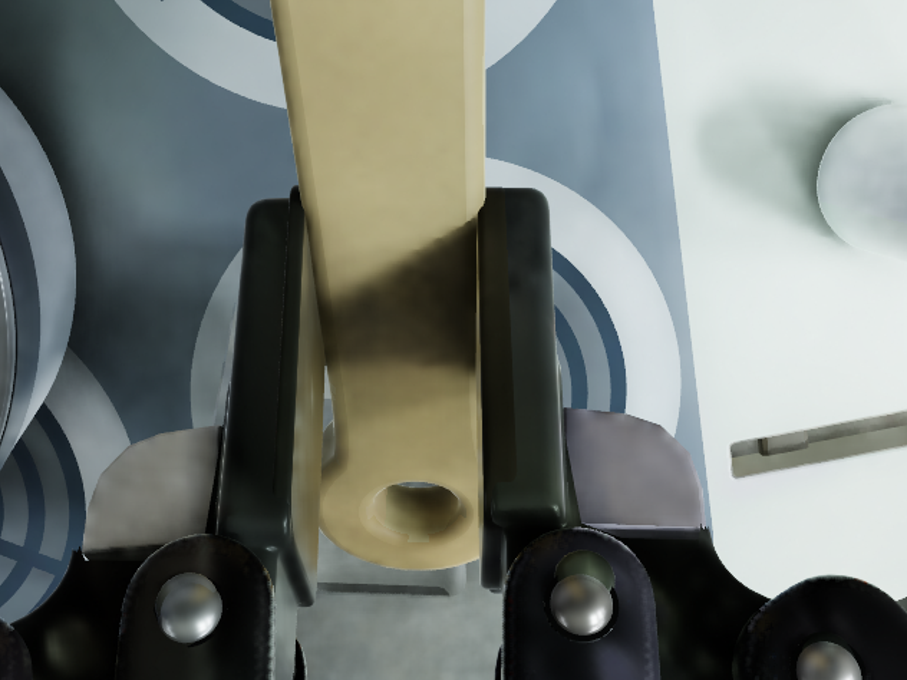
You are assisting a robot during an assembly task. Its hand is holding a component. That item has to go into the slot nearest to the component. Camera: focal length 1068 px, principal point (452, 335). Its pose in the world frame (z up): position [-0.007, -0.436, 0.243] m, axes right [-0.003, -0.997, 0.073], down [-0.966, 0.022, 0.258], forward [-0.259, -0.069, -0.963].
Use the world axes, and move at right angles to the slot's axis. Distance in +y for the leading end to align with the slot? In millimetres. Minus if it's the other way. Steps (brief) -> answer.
Move right ≈ -9.5 mm, along [-0.11, -0.99, 0.06]
Move away from the camera ≈ 4.7 mm, along [0.47, -0.11, -0.87]
y: -9.5 × -0.99 + 4.7 × -0.11 = 8.9 mm
Answer: 8.9
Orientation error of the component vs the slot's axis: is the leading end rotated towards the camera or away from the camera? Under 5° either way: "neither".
neither
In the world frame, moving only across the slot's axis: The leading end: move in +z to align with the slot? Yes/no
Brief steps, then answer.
Move right ≈ -9.5 mm, along [-0.11, -0.99, 0.06]
Move away from the camera ≈ 4.7 mm, along [0.47, -0.11, -0.87]
z: -9.5 × 0.06 + 4.7 × -0.87 = -4.7 mm
Answer: No
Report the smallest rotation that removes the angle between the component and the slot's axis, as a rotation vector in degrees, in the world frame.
[4, 0, -6]
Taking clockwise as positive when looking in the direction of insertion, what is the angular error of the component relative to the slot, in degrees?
2°
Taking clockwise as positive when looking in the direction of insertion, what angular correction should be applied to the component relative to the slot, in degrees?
-2°
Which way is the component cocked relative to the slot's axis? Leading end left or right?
Right
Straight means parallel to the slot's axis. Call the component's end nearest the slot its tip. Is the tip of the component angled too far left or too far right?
Too far right
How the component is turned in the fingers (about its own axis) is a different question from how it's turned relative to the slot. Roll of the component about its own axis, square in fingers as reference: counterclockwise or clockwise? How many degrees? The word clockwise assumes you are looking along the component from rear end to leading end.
1° clockwise
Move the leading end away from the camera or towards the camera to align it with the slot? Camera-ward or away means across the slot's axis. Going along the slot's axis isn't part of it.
Away
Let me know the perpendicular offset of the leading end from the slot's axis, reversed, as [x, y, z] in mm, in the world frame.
[3.3, 8.9, -4.7]
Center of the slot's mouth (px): (357, 551)
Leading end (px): (422, 546)
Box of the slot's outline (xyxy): [241, 508, 466, 596]
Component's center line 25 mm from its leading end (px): (413, 432)
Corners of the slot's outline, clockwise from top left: (252, 508), (463, 517), (466, 596), (241, 588)
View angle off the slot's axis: 35°
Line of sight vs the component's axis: 35°
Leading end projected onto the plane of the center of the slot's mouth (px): (416, 583)
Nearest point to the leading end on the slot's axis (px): (359, 514)
